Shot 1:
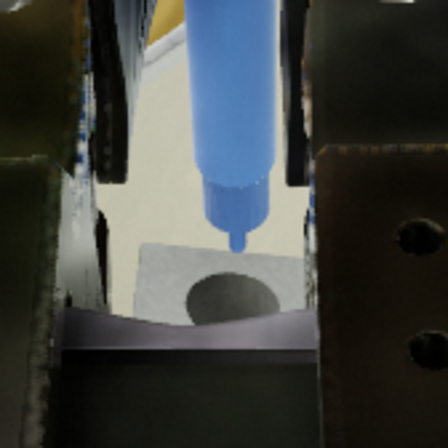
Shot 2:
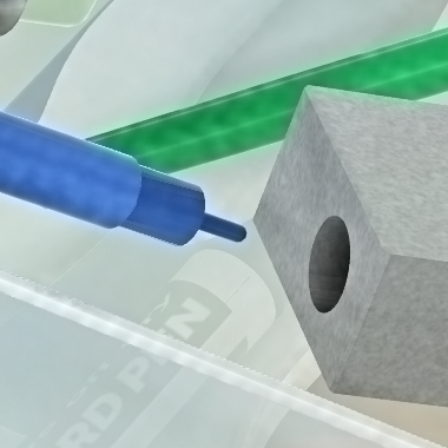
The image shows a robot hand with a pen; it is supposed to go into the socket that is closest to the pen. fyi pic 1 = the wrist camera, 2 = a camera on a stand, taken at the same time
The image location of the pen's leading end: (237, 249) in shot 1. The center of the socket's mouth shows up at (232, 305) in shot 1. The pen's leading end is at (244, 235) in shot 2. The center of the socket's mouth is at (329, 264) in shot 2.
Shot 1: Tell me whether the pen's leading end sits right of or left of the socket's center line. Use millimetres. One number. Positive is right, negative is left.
-0.3
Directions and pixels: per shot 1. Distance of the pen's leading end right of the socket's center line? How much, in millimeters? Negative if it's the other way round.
-0.3
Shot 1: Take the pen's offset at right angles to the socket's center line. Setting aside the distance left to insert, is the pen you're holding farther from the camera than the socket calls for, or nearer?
Nearer
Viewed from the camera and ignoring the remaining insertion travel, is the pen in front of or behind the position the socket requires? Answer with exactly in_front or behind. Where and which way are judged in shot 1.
in_front
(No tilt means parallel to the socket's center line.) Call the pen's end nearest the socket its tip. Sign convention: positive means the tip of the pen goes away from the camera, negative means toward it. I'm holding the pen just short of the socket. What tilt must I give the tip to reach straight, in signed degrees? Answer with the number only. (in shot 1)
-14.9
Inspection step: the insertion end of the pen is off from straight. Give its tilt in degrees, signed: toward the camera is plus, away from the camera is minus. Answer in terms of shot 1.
-14.9°
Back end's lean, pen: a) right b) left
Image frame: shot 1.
b
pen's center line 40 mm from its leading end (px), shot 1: (231, 40)
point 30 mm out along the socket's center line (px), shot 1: (256, 127)
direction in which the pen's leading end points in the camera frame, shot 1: [0.01, 0.47, 0.88]
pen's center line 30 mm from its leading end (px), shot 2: (54, 170)
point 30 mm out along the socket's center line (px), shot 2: (111, 235)
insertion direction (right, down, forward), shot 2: [0.94, 0.13, 0.32]
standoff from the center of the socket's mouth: 12.9 mm
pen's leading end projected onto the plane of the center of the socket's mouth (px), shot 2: (337, 248)
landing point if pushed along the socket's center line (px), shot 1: (228, 320)
